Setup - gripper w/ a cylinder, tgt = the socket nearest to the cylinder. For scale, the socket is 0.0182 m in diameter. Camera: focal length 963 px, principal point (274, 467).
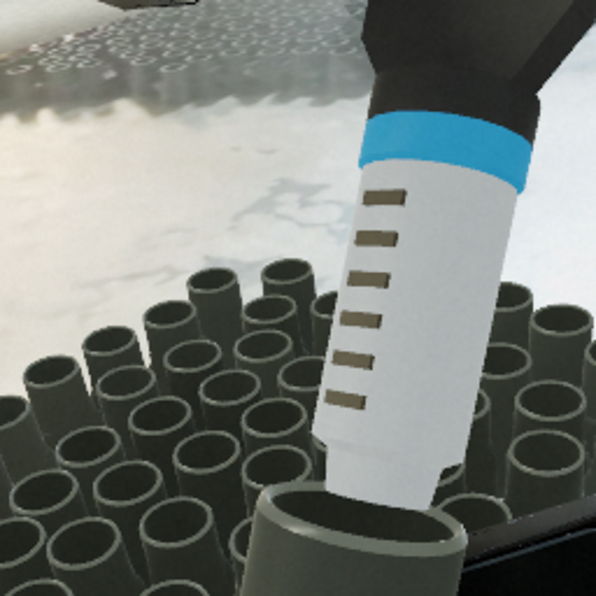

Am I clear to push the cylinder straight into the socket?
Not yet. Swing the cylinder's tail end 8.2° closer to the camera, pivoting on its leading end. Shift the cylinder 2.4 mm farther from the camera. Then guide it straight in.
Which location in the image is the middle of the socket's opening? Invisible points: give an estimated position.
(362, 510)
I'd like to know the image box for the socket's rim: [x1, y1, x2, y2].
[270, 484, 456, 541]
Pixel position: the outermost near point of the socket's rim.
(357, 534)
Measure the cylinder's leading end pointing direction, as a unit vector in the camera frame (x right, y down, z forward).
[-0.19, 0.98, 0.08]
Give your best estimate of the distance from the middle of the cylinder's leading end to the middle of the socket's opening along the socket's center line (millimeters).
2.0
